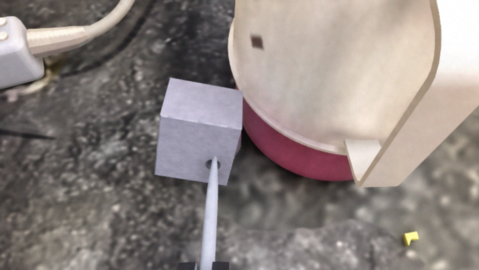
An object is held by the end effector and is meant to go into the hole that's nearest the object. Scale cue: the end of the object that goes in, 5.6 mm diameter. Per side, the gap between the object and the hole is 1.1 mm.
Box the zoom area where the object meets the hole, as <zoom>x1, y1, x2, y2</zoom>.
<zoom>160, 110, 260, 210</zoom>
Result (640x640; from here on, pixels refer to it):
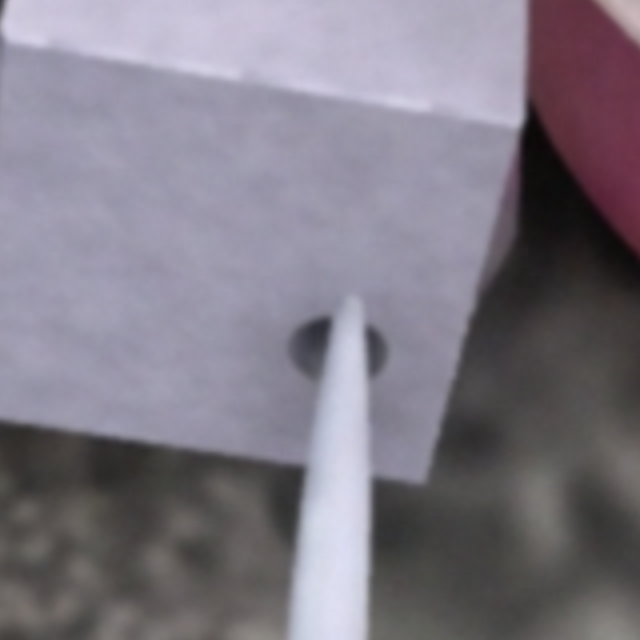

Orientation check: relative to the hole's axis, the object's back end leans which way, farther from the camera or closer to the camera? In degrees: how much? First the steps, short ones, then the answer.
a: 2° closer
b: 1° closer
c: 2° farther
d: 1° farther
Leading end at (349, 305)
30 mm back along its center line: (329, 594)
If it were straight, that would be at (323, 585)
The difference has a component of 8.1 px farther from the camera
At about 8.63 px/mm, that's 8.1 / 8.63 = 0.9 mm
Its back end leans asin(0.9 / 30) = 2° that way, so its leading end points closer to the camera
Answer: c

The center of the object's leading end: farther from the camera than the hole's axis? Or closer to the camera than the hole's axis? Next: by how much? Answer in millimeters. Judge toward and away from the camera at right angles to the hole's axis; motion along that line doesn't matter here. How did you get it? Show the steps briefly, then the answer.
Leading end at (349, 305), hole at (338, 351)
Gap along the axis ≈ 0.5 mm
Pushed straight in, it lands at (349, 301)
Its miss has a component of 50.1 px closer to the camera
Scale that way ≈ 8.44 px/mm
Offset = 50.1 / 8.44 = 5.9 mm
Answer: closer, 5.9 mm

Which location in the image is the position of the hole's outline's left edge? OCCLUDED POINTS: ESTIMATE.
(291, 346)

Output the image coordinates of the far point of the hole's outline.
(335, 383)

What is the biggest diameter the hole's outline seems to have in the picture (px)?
93 px

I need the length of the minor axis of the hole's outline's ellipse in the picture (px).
65 px

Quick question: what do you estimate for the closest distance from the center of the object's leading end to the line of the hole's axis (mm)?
6.0 mm
